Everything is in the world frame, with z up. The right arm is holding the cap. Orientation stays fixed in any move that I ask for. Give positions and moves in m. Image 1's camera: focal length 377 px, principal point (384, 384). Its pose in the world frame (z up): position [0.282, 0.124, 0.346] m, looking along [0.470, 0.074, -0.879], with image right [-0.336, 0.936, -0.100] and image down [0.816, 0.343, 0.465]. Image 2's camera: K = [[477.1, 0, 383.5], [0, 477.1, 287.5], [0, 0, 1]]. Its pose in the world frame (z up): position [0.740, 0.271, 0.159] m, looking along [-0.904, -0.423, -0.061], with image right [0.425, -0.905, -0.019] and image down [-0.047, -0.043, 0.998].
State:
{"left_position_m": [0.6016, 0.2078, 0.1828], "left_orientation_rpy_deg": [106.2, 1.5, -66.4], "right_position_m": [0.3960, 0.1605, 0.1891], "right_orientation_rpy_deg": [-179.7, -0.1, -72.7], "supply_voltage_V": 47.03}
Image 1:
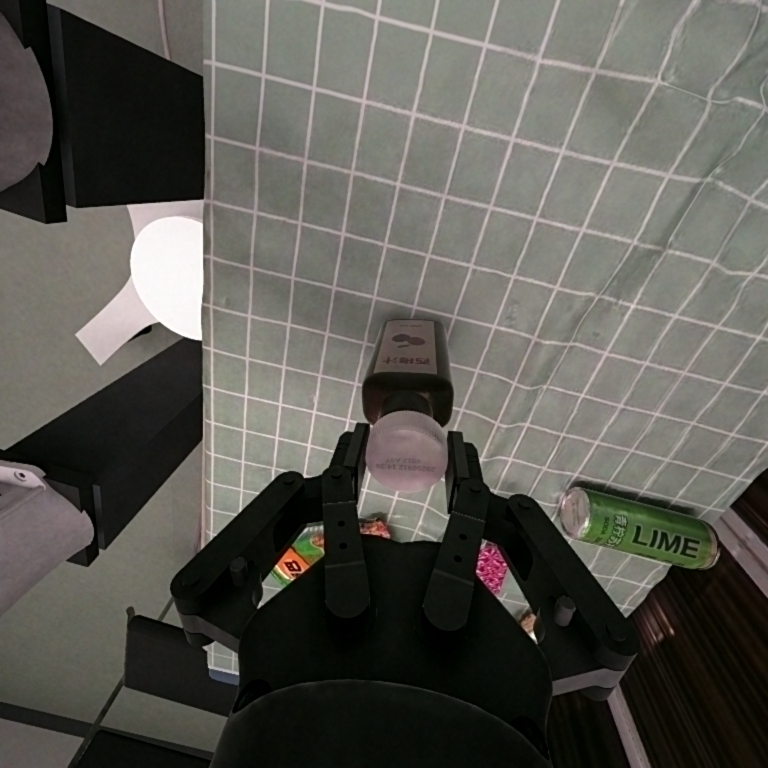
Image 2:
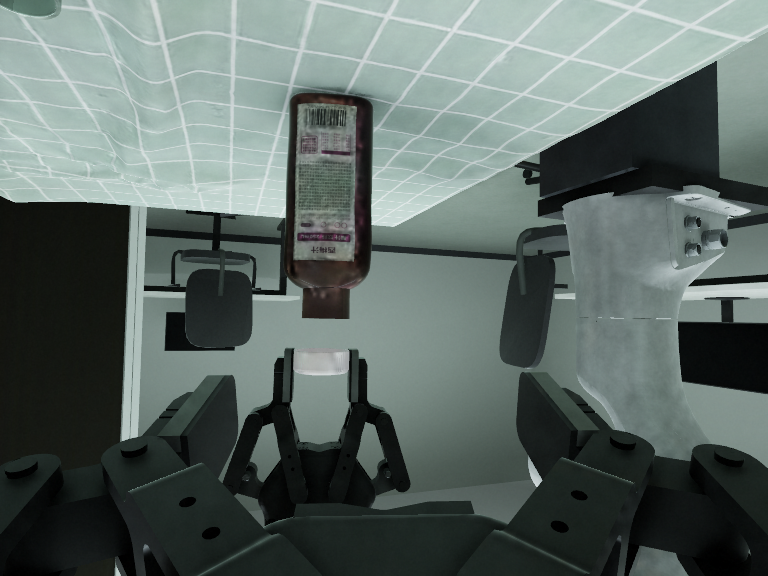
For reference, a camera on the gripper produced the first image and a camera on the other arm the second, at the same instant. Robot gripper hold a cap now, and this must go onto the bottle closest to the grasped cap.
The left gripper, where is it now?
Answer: [0.6016, 0.2078, 0.1828]
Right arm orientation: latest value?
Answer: [-179.7, -0.1, -72.7]
